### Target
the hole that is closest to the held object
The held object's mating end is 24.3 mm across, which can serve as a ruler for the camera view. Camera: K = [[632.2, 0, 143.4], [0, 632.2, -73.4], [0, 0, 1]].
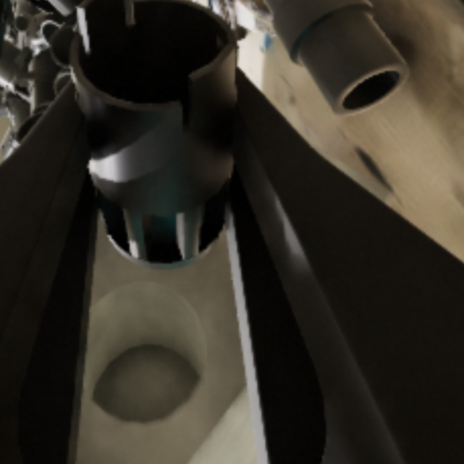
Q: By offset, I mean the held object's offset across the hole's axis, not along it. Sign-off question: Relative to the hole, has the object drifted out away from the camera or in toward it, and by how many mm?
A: Out away from the camera, 5.3 mm
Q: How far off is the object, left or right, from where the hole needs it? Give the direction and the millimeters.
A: 6.6 mm right
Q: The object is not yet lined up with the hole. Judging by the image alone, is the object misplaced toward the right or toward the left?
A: Toward the right
